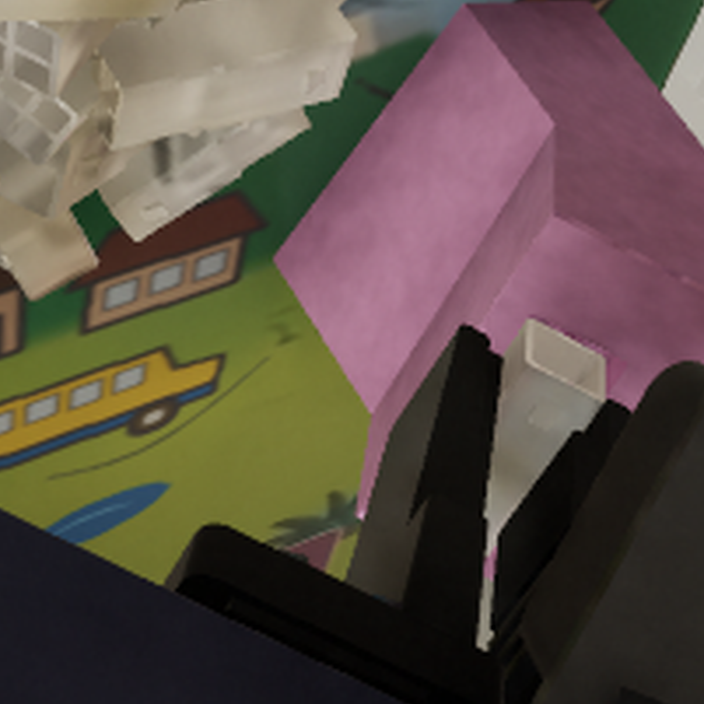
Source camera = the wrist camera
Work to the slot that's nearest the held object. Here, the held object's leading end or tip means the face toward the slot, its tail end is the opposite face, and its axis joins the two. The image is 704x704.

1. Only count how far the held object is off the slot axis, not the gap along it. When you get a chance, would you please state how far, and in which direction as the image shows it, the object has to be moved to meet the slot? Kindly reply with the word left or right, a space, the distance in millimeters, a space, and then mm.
right 1.6 mm
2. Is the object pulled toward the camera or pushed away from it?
pulled
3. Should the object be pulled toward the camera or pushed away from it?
pushed
